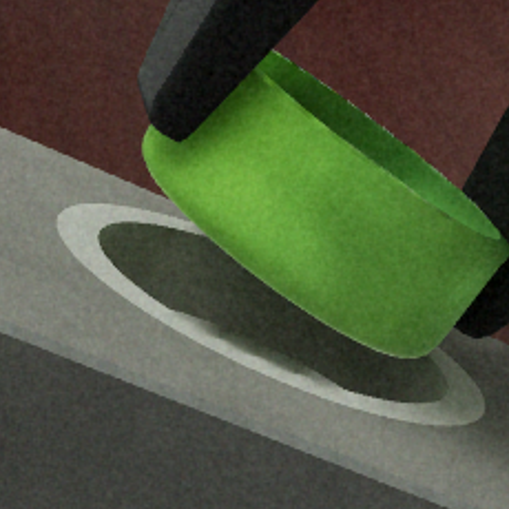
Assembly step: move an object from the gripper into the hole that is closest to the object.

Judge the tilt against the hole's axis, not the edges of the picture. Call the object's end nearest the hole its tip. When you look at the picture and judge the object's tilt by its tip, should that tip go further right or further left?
The tip should go further right.
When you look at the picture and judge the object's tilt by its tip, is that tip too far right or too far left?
The tip is too far left.
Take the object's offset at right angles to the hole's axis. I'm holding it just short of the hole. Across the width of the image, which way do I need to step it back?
To the right.
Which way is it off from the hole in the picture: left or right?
Left
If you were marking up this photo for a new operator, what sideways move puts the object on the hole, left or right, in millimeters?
Right, 1.8 mm
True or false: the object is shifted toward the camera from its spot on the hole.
False
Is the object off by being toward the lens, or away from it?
Away from the lens, 1.3 mm.
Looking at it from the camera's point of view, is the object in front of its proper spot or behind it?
behind
